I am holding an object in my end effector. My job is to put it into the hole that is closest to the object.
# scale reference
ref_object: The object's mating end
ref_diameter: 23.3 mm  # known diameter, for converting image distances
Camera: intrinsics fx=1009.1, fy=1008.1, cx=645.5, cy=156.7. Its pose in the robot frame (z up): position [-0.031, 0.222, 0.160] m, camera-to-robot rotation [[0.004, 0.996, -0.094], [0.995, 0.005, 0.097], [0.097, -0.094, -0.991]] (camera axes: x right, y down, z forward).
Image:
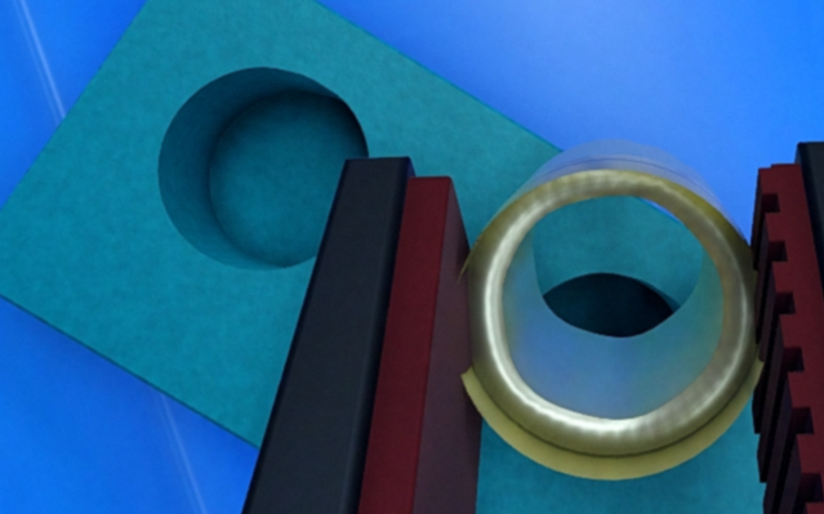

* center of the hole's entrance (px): (606, 373)

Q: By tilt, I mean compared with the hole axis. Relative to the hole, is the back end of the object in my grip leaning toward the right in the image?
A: No

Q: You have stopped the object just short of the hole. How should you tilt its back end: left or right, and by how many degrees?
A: Right, 5°
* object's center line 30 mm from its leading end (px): (610, 326)

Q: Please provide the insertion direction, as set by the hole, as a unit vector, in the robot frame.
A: [0.00, 0.00, -1.00]
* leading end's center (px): (616, 251)
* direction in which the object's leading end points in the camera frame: [-0.01, -0.09, 1.00]

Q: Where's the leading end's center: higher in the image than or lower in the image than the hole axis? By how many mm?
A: higher, 14 mm

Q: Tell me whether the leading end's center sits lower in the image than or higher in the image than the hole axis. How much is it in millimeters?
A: higher, 14 mm

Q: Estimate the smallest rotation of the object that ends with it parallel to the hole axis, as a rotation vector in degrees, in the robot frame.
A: [-5, -10, 0]
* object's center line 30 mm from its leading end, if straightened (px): (645, 251)

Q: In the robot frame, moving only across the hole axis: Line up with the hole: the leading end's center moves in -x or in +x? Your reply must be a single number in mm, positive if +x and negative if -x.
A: +14
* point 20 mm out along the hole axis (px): (618, 398)
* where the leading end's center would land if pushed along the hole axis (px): (606, 251)
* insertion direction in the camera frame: [-0.10, 0.09, 0.99]

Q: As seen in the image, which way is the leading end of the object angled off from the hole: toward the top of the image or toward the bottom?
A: top

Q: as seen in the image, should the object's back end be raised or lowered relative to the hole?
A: it should be raised.
